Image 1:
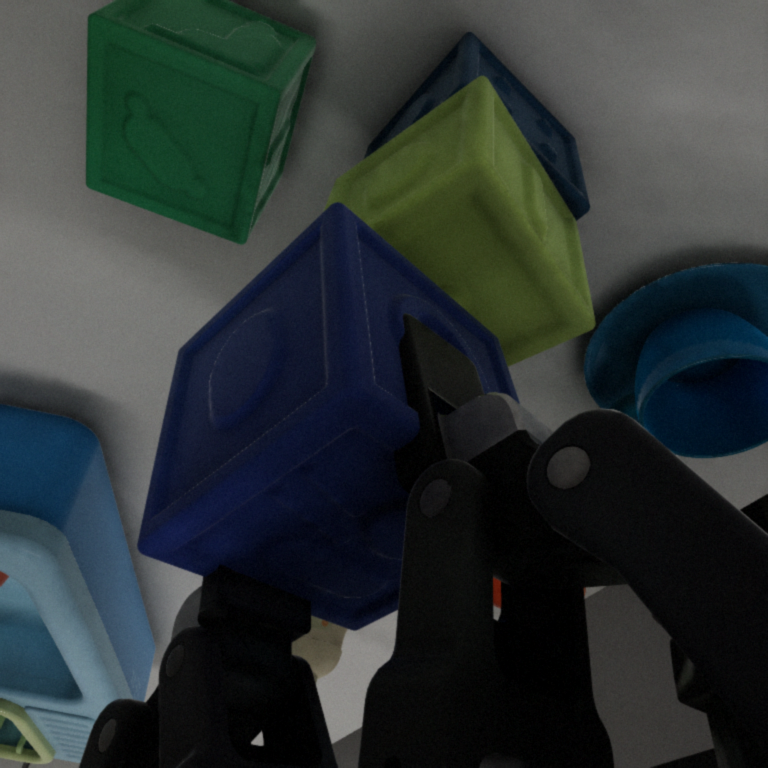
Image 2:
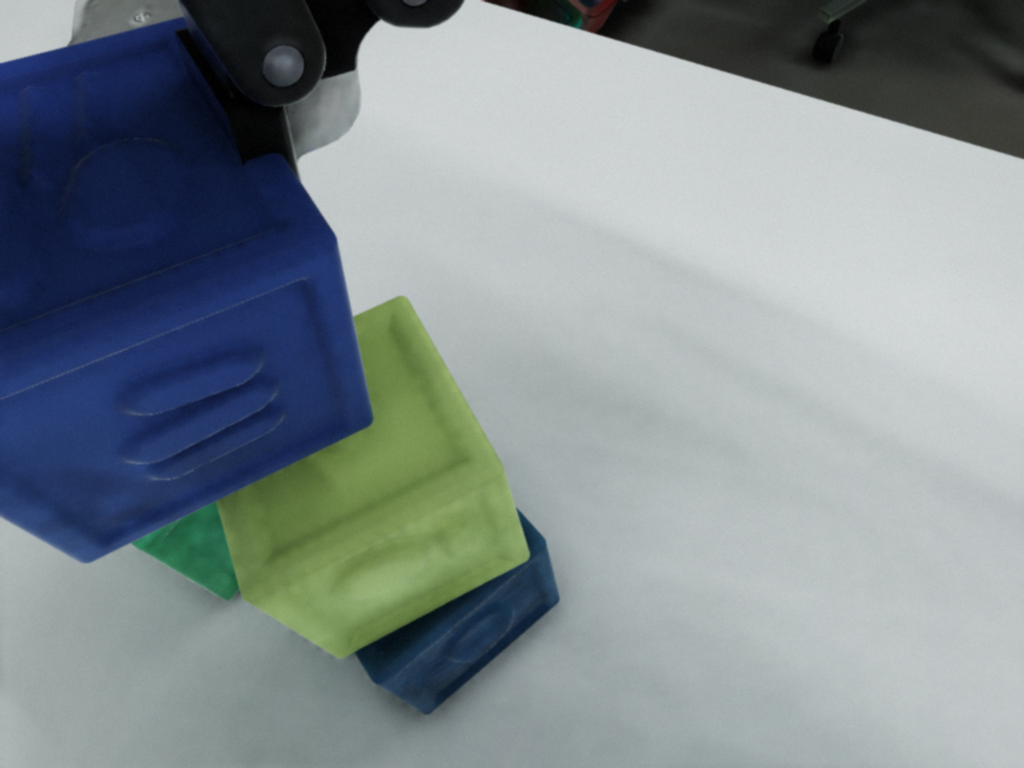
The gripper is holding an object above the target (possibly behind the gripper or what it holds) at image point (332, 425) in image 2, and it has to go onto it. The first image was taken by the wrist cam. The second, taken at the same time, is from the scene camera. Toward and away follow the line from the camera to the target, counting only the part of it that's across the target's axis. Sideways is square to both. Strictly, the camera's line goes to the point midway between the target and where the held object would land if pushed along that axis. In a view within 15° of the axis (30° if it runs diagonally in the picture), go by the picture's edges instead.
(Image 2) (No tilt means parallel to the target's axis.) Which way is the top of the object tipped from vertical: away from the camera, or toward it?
toward

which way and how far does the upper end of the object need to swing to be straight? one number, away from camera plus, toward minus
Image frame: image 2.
+10°

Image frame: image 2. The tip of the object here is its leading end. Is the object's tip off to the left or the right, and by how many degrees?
The left, 6°

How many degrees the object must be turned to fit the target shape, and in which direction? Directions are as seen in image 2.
5° clockwise

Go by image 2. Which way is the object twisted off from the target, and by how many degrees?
Counterclockwise, 5°

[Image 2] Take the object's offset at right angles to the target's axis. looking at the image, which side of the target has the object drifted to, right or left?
left

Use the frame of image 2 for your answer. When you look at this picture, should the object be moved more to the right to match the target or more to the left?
right

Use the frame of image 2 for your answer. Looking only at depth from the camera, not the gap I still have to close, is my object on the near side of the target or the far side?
It's on the far side.
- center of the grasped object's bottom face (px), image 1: (340, 342)
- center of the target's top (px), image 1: (446, 304)
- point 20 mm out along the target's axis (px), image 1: (442, 357)
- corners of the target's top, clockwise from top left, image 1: (295, 277), (482, 156), (598, 330), (421, 408)
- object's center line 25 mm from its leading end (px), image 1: (344, 421)
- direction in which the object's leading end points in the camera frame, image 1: [-0.08, -0.70, 0.71]
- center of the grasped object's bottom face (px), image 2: (188, 382)
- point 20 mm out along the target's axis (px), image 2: (295, 371)
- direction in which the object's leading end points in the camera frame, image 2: [-0.07, 0.50, 0.86]
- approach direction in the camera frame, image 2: [0.12, 0.54, 0.83]
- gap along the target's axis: 15.4 mm
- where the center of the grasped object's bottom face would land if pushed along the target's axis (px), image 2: (226, 421)
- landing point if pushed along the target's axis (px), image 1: (351, 303)

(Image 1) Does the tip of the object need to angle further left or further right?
Further right

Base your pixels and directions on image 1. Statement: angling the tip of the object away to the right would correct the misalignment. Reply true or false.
true
